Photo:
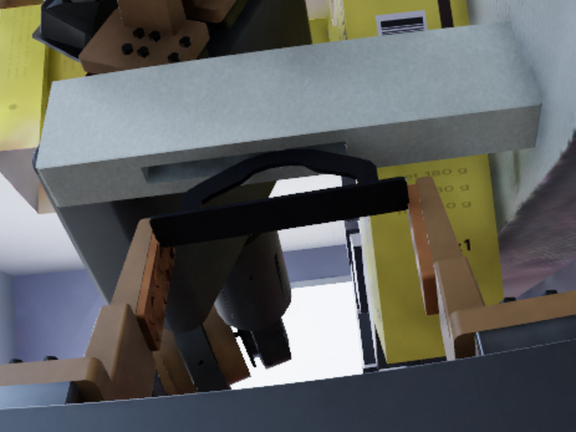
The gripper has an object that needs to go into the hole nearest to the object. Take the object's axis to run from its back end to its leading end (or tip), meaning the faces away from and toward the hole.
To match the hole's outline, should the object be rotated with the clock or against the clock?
with
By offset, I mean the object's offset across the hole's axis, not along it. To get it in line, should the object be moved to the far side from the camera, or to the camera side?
To the far side from the camera, 5 mm.
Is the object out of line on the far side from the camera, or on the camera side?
On the camera side, 5 mm.
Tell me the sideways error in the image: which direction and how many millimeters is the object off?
Right, 9 mm
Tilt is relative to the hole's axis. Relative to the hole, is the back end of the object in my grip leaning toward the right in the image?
No
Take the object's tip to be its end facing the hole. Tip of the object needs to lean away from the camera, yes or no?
No
